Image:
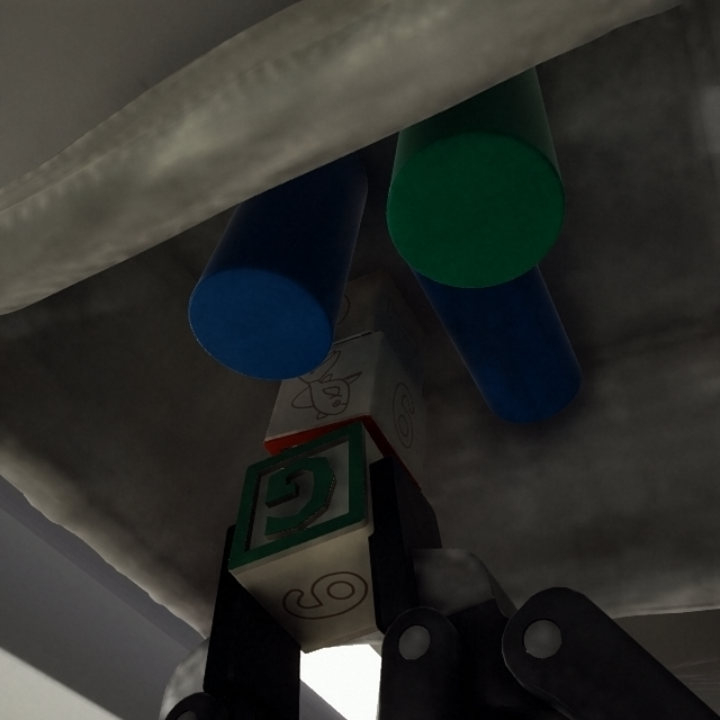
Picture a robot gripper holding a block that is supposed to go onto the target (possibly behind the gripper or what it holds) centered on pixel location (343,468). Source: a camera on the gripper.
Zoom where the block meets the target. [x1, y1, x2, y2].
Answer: [160, 280, 500, 620]
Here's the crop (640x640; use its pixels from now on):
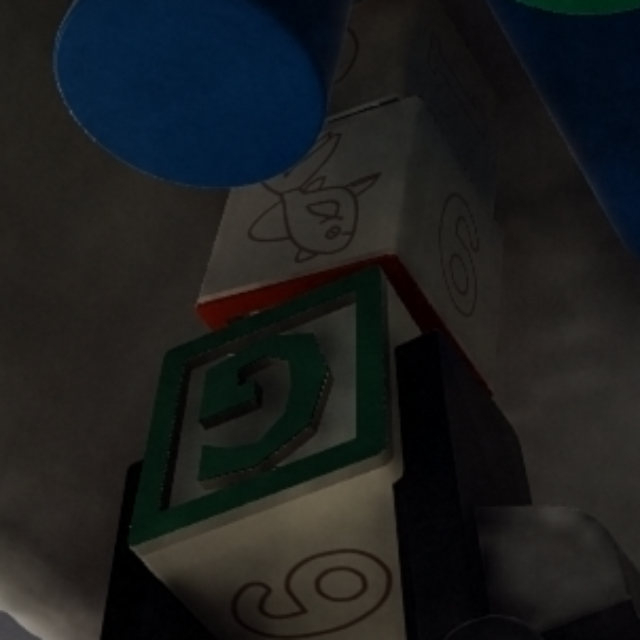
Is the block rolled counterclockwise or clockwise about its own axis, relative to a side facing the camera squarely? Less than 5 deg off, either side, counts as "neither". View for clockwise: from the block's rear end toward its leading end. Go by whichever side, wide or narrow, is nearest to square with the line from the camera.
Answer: Counterclockwise
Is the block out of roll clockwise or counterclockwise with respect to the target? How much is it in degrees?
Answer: 0 deg
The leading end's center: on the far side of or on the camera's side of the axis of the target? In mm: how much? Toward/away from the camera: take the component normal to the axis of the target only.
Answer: Camera's side, 1.2 mm
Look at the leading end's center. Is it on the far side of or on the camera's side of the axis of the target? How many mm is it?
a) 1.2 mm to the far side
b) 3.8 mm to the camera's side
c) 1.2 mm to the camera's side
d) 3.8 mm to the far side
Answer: c
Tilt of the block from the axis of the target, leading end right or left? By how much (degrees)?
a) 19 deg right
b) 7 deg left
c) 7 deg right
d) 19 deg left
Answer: b
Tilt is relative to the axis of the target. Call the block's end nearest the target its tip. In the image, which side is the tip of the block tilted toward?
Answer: Left
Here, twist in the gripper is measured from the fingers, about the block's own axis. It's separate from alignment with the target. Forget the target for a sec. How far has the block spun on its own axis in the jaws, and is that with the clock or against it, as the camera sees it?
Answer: 3 degrees with the clock
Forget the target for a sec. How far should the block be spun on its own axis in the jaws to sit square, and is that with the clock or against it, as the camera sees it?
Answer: 3 degrees against the clock
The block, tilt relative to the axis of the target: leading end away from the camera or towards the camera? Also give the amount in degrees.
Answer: Away, 12 deg
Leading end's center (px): (328, 389)
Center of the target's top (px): (346, 355)
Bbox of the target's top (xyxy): [189, 255, 496, 439]
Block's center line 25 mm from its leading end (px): (325, 552)
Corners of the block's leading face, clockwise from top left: (164, 351), (379, 261), (483, 426), (282, 501)
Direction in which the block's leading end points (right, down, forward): [-0.02, -0.52, 0.85]
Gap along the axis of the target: 6.6 mm
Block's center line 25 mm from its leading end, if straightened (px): (293, 577)
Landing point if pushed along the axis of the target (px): (335, 347)
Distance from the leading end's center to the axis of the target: 1.9 mm
